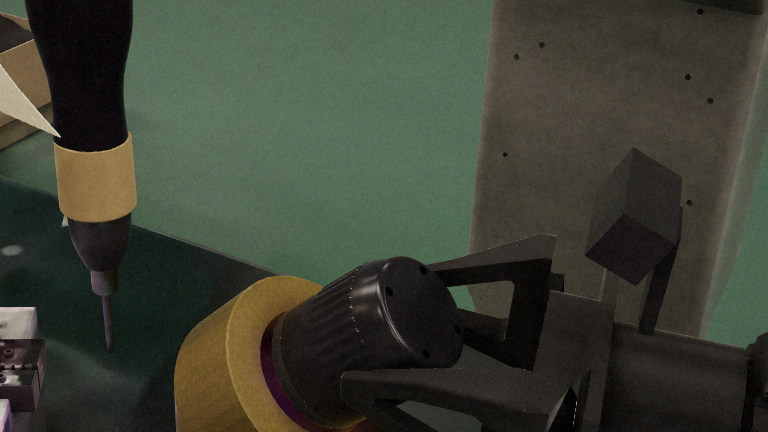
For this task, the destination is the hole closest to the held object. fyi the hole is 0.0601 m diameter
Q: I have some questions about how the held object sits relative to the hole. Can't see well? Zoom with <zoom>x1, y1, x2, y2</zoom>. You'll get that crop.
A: <zoom>240, 192, 480, 432</zoom>
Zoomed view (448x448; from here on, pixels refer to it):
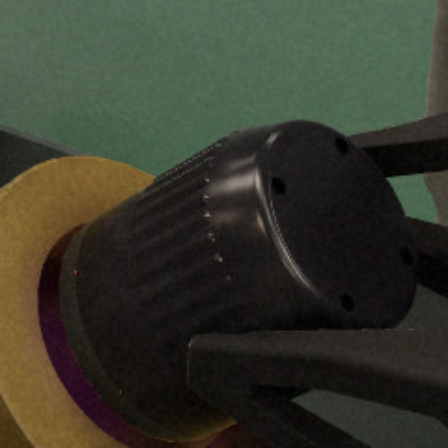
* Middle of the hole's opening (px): [140, 336]
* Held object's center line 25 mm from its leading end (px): [221, 288]
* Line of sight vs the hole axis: 47.2°
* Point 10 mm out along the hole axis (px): [167, 319]
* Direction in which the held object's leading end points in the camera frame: [-0.71, 0.44, 0.56]
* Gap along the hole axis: 2.2 mm
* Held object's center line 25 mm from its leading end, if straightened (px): [216, 285]
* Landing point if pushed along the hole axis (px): [141, 332]

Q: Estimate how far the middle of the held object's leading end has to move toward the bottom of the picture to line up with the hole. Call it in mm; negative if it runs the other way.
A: 0.6

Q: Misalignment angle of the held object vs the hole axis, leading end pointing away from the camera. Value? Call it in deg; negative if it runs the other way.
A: -2.1

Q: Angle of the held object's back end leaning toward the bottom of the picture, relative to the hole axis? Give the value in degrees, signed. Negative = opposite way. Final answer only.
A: 2.6

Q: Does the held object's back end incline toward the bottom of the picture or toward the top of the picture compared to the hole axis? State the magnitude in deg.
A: Down, 2.6°
